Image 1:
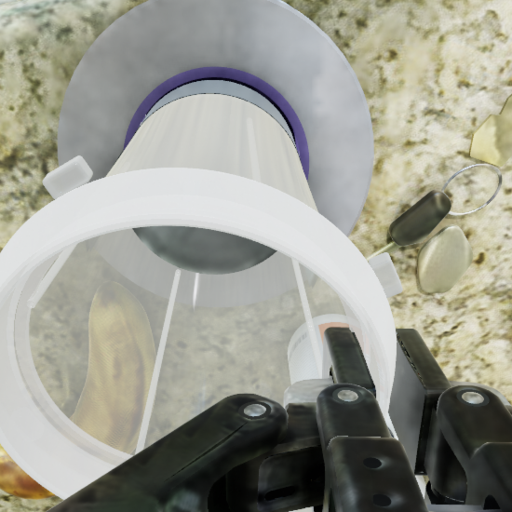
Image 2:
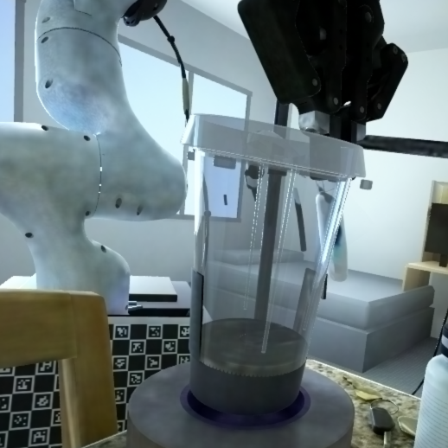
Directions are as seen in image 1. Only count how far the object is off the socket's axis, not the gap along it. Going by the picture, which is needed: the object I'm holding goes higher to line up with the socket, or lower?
lower
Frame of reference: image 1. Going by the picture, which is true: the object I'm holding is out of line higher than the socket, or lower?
higher
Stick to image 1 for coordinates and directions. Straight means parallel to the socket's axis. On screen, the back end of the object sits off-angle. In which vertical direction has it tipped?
Down
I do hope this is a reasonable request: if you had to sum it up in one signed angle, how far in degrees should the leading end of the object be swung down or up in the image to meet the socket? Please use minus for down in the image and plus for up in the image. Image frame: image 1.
-6°
